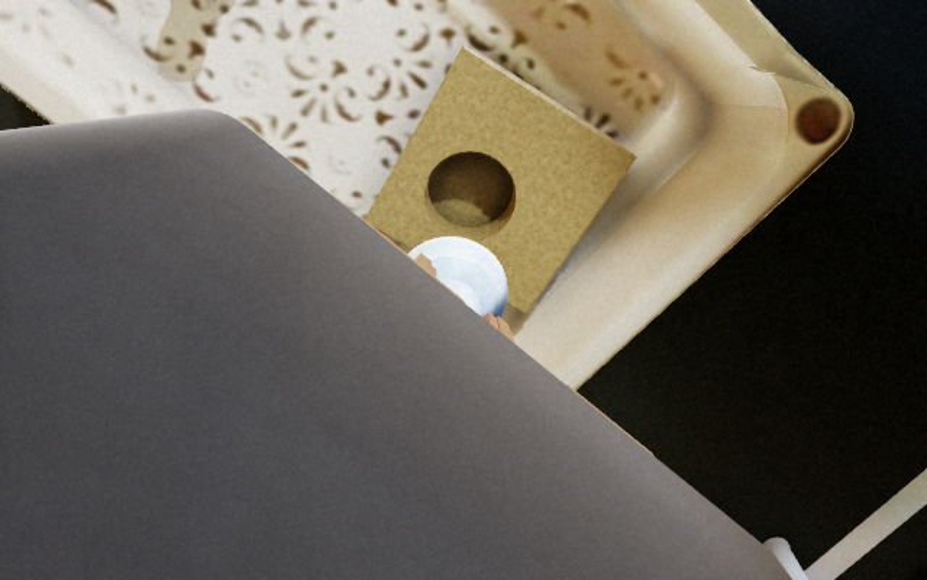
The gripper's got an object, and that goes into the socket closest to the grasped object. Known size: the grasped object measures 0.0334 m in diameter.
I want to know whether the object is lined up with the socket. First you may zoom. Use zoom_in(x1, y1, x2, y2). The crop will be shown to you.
zoom_in(290, 100, 550, 360)
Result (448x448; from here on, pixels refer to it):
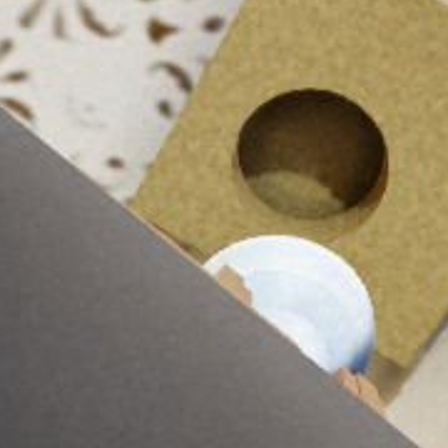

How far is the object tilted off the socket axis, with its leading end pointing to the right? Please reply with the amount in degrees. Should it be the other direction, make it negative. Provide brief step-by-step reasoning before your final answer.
Leading end at (277, 328)
10 mm back along its center line: (274, 351)
If it were straight, that would be at (274, 351)
The difference has a component of 0.2 px to the left
At about 6.06 px/mm, that's 0.2 / 6.06 = 0.0 mm
Its back end leans asin(0.0 / 10) = 0° that way
=> 0

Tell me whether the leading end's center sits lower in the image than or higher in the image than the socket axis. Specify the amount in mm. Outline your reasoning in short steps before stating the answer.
Leading end at (277, 328), socket at (309, 168)
Gap along the axis ≈ 83.4 mm
Pushed straight in, it lands at (291, 198)
Its miss has a component of 30.2 px toward the bottom of the picture
Scale that way ≈ 4.1 px/mm
Offset = 30.2 / 4.1 = 7.4 mm
=> lower, 7.4 mm

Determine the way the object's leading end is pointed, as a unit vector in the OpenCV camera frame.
[0.03, -0.39, 0.92]
